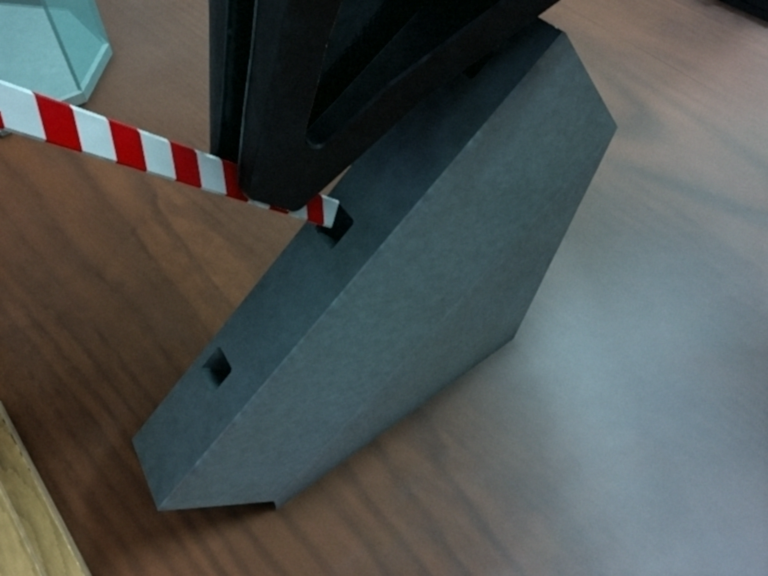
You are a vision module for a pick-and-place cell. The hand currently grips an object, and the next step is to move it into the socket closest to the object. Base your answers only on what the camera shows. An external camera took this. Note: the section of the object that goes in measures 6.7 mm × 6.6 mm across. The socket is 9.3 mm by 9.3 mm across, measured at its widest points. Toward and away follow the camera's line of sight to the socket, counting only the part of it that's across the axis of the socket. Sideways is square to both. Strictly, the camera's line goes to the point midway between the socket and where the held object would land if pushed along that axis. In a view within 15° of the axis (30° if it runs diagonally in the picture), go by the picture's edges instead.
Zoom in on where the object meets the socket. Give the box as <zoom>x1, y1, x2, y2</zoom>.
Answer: <zoom>290, 170, 390, 270</zoom>
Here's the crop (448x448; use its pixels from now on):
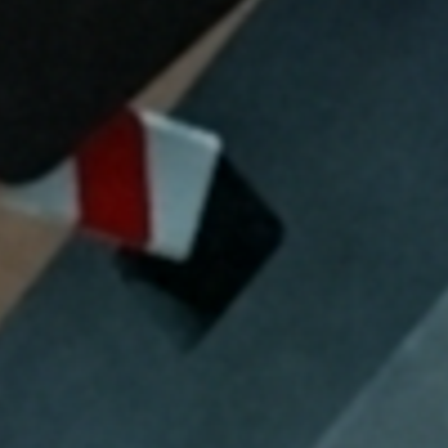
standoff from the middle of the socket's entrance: 6.1 mm
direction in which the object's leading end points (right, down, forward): [0.61, 0.13, 0.78]
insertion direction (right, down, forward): [0.56, 0.23, 0.80]
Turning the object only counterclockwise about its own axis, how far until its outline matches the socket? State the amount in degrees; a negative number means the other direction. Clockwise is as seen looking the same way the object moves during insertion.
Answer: -25
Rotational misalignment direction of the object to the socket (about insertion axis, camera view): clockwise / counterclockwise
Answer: counterclockwise
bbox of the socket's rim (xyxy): [106, 135, 291, 361]
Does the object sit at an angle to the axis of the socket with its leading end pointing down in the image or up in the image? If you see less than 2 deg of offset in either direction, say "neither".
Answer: up
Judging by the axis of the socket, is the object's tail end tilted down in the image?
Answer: yes
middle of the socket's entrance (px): x=196, y=247
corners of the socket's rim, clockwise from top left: x=207, y=135, x=291, y=232, x=185, y=361, x=106, y=261
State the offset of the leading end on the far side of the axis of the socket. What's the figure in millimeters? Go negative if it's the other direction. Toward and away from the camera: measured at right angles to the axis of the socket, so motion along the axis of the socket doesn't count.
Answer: -2.0
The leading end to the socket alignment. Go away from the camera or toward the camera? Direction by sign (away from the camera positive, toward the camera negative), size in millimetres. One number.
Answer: 2.0
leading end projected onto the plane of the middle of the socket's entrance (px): x=237, y=226
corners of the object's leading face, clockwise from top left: x=142, y=118, x=227, y=140, x=191, y=262, x=108, y=237
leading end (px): x=166, y=189
